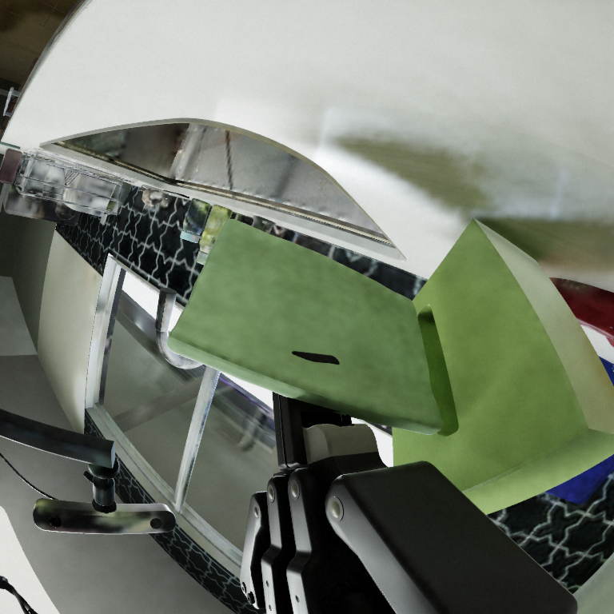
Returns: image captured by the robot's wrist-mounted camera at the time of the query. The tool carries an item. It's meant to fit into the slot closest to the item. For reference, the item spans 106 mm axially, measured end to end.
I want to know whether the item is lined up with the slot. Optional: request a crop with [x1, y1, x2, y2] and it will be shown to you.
[130, 140, 510, 520]
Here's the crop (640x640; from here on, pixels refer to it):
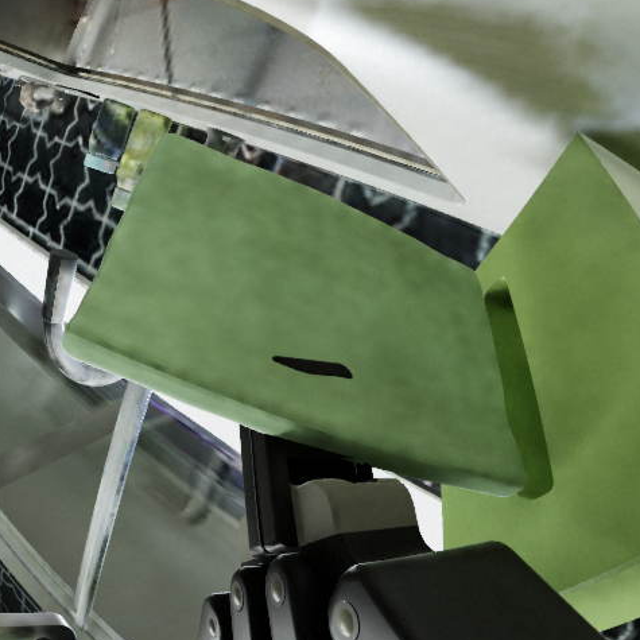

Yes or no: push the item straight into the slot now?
No. Swing the item's tail end 2 degrees toward the bottom of the picture and 6 degrees to the far side, pivoting on its leading end. Shift the item 0.7 mm toward the top of the picture and 0.7 mm to the far side. Then push it straight in.
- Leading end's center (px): (492, 375)
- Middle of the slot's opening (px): (510, 378)
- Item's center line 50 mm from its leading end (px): (337, 313)
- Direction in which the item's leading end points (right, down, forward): [0.89, 0.37, 0.26]
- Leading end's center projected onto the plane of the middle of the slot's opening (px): (510, 381)
